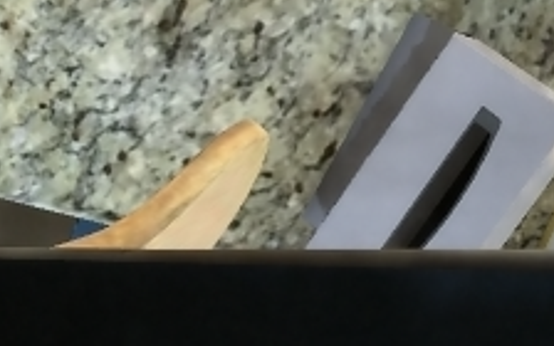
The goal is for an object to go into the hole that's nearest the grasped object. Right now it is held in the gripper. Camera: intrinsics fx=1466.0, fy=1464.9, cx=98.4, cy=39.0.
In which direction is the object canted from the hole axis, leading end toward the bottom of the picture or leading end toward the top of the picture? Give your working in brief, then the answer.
Leading end at (218, 224)
50 mm back along its center line: (167, 242)
If it were straight, that would be at (127, 233)
The difference has a component of 7.9 px toward the bottom of the picture
At about 4.63 px/mm, that's 7.9 / 4.63 = 1.7 mm
Its back end leans asin(1.7 / 50) = 2° that way, so its leading end points toward the top of the picture
=> up
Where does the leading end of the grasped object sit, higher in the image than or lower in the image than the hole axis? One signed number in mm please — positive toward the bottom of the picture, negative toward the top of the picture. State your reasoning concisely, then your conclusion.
Leading end at (218, 224), hole at (437, 200)
Gap along the axis ≈ 207.0 mm
Pushed straight in, it lands at (437, 203)
Its miss has a component of 3.0 px toward the bottom of the picture
Scale that way ≈ 2.69 px/mm
Offset = 3.0 / 2.69 = 1.1 mm
=> 1.1
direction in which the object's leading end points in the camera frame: [0.30, 0.05, 0.95]
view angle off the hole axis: 15°
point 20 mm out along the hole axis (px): (422, 202)
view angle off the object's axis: 13°
